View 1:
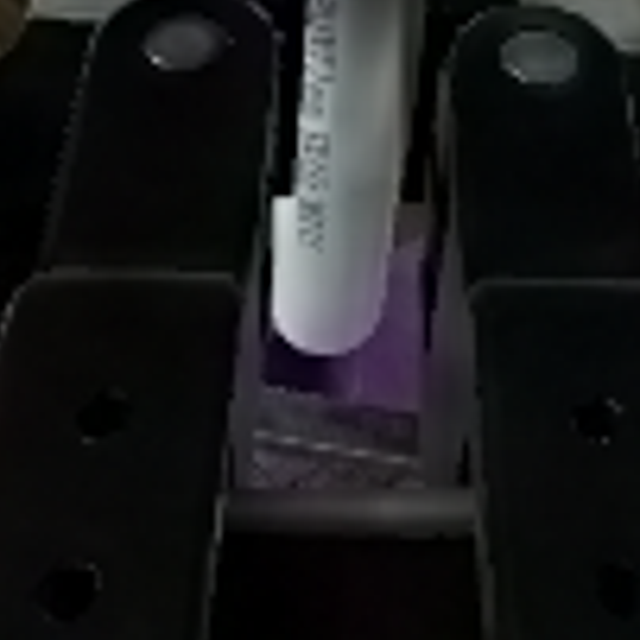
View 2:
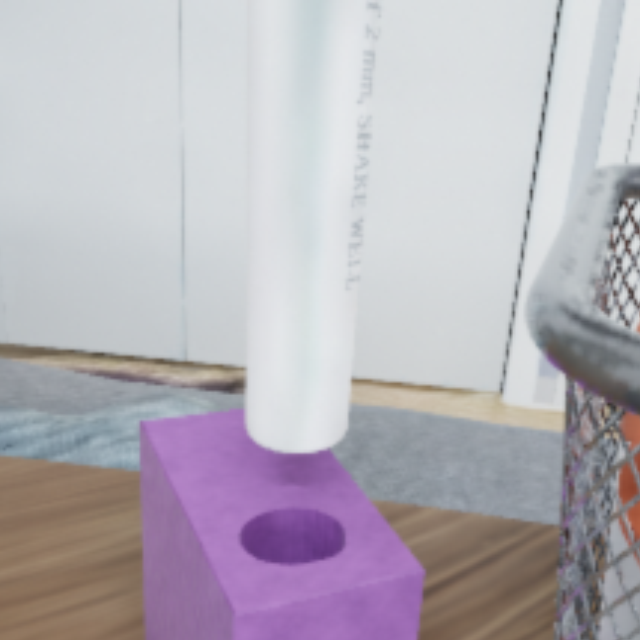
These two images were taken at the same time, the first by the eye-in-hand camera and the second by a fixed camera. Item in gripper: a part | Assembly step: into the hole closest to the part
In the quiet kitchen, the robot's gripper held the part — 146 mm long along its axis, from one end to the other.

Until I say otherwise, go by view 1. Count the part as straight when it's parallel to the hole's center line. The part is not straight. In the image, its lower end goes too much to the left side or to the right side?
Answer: right

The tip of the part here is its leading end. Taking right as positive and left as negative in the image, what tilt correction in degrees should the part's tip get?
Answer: -3°

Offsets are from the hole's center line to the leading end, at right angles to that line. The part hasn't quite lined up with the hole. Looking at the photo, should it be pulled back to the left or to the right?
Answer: It should be pulled back to the left.

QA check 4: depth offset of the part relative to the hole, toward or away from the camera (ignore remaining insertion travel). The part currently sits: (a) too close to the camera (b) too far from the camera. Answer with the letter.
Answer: b
